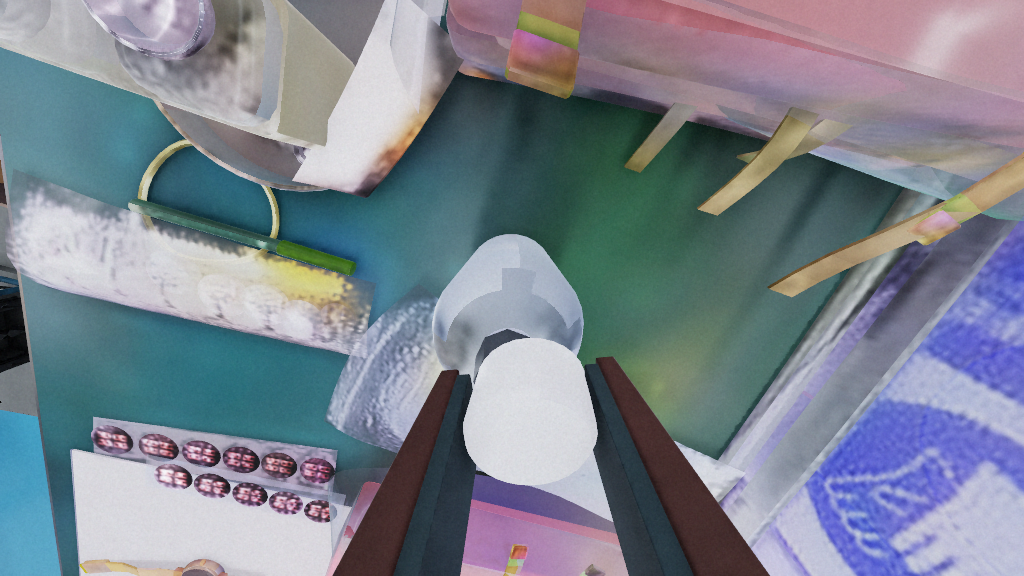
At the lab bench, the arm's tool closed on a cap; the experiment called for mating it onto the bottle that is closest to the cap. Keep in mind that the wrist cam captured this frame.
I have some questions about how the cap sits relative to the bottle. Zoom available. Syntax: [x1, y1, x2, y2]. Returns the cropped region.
[420, 230, 670, 480]
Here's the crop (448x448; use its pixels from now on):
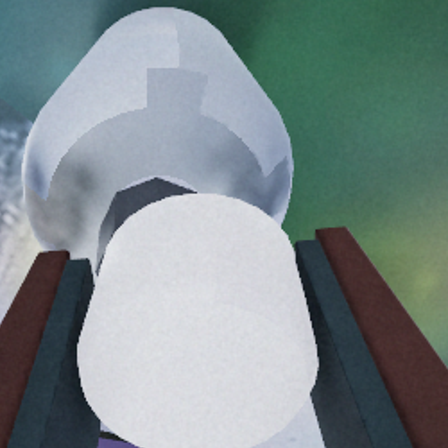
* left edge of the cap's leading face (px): (102, 281)

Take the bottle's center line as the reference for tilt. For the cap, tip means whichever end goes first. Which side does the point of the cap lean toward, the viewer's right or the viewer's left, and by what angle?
The viewer's right, 5°

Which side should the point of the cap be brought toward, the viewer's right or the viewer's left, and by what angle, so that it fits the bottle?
The viewer's left, 5°
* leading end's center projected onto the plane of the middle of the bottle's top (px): (185, 209)
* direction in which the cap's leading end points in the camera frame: [0.02, -0.41, 0.91]
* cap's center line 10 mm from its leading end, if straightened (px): (208, 323)
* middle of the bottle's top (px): (160, 270)
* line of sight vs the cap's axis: 42°
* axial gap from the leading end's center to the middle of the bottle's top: 18.8 mm

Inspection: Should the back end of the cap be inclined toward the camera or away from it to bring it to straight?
The back end should be inclined 5° toward the camera.

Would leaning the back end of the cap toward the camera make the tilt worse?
No

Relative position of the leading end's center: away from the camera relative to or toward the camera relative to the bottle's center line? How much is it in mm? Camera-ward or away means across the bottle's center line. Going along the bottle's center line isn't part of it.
toward, 11.9 mm

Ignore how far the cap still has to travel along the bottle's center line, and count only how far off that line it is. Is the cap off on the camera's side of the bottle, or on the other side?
the camera's side
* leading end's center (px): (198, 274)
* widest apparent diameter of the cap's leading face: 194 px
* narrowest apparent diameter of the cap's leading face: 151 px
